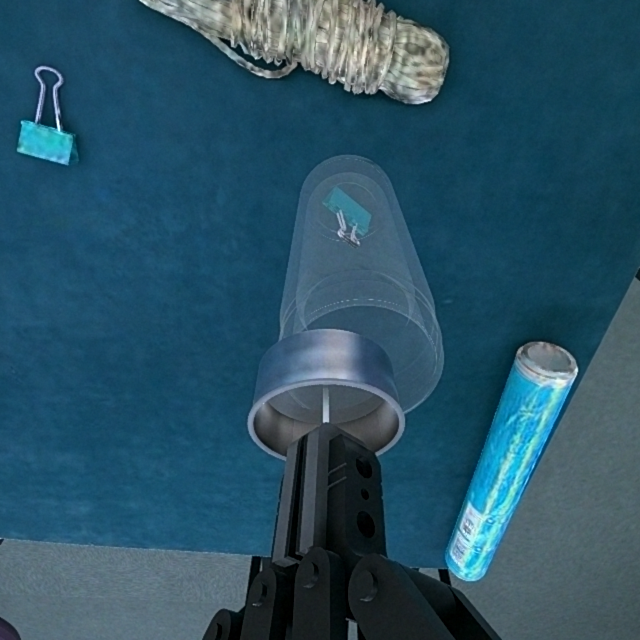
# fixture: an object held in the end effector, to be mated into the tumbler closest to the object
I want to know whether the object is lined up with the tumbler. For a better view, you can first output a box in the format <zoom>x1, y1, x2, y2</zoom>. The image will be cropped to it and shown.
<zoom>110, 220, 450, 560</zoom>
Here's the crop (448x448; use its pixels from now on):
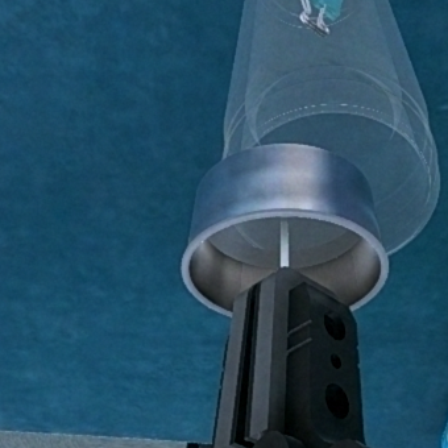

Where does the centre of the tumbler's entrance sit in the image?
(330, 195)

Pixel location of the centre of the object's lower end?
(284, 204)

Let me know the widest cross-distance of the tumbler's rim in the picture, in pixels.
193

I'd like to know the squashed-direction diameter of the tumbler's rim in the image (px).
149

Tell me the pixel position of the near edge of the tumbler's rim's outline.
(329, 113)

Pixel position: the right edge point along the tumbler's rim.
(427, 192)

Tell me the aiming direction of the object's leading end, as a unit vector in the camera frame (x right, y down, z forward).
[0.00, -0.70, 0.71]

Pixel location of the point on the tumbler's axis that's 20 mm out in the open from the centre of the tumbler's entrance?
(334, 245)

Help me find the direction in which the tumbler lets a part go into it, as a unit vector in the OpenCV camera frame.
[0.02, -0.55, 0.83]

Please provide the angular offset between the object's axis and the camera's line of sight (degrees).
52

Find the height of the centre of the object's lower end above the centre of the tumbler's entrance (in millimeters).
8

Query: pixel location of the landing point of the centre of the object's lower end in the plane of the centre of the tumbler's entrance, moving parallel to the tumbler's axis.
(284, 185)

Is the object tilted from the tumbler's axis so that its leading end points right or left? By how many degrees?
1° left

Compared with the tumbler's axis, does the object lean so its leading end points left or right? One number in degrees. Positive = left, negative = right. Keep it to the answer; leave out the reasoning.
1

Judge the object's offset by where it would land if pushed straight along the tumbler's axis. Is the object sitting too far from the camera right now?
No

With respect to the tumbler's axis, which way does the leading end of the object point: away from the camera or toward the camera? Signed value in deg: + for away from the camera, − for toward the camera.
-11

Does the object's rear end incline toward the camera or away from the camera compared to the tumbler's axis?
Away
